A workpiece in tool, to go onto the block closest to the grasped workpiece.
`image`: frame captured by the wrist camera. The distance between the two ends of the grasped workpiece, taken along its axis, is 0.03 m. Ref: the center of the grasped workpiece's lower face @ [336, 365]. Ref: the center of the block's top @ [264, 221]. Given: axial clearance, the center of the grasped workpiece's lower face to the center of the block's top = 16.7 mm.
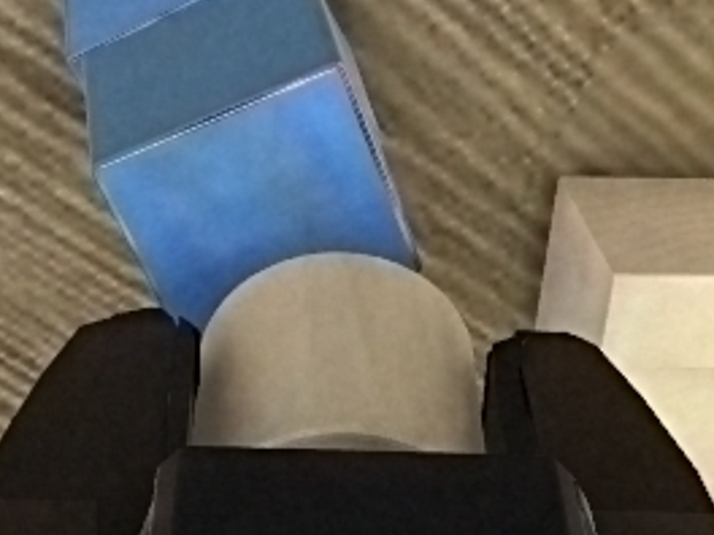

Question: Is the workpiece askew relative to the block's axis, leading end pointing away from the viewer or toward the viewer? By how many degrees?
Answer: 0 degrees
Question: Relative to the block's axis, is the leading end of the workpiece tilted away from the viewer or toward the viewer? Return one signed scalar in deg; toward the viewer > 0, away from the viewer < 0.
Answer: 0
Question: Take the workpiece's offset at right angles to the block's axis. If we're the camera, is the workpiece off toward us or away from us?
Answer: away from us
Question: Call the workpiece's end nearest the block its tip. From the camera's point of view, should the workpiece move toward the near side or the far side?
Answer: Toward the near side.
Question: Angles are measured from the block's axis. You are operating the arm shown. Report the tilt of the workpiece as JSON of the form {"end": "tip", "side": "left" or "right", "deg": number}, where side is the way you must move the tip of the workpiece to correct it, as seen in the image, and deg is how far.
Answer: {"end": "tip", "side": "left", "deg": 8}
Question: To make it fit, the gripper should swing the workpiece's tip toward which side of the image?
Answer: Left
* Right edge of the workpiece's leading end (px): [472, 344]
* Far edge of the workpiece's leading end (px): [360, 471]
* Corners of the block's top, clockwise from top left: [84, 166], [341, 60], [432, 273], [192, 370]
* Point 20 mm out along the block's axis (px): [285, 318]
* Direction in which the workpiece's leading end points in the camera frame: [-0.02, -0.55, 0.84]
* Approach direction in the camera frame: [-0.15, -0.52, 0.84]
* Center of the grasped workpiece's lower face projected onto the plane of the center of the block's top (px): [315, 284]
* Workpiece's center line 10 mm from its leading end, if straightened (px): [349, 420]
